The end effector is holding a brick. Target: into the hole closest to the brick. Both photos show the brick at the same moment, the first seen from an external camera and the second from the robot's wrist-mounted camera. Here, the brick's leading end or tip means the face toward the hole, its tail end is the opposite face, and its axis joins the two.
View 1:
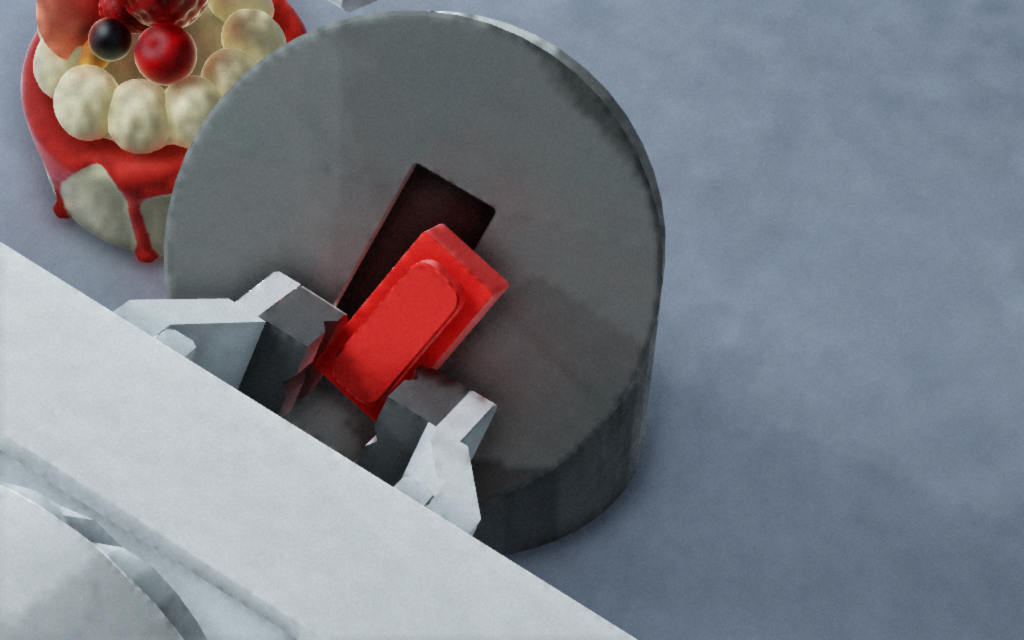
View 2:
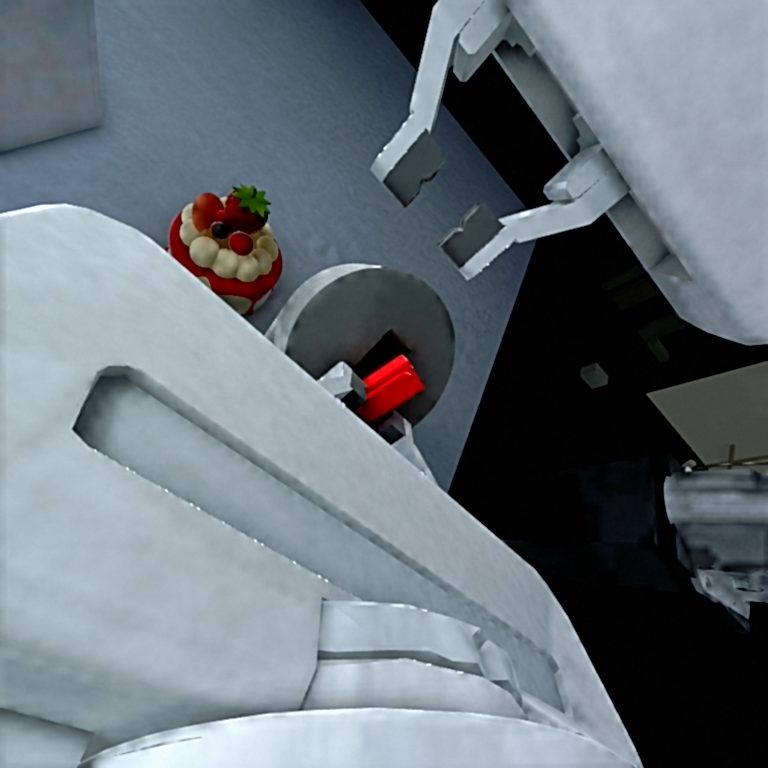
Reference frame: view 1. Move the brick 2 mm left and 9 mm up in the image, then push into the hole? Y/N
No. Swing the brick's tail end 10 deg right and 2 deg up in the image, pivoting on its leading end. Turn it 11 deg counterclockwise, as seen from its tail end. Then make that move, and slide it straight in.
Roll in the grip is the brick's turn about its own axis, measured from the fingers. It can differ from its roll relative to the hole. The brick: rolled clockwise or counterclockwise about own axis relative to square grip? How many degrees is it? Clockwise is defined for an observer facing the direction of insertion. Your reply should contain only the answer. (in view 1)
12 deg clockwise
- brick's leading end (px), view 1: (419, 319)
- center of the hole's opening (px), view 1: (410, 264)
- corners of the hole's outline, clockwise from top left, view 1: (414, 161), (497, 209), (406, 367), (324, 319)
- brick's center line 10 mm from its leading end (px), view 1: (401, 330)
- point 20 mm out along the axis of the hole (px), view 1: (394, 278)
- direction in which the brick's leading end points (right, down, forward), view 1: [0.26, -0.18, 0.95]
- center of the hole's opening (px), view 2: (378, 364)
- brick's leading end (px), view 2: (382, 386)
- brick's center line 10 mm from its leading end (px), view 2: (387, 393)
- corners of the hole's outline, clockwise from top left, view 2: (391, 328), (411, 351), (366, 398), (343, 378)
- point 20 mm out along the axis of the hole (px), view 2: (396, 377)
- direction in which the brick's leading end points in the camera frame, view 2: [-0.23, -0.34, 0.91]
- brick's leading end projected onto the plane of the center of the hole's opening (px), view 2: (377, 382)
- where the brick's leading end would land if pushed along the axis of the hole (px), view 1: (423, 315)
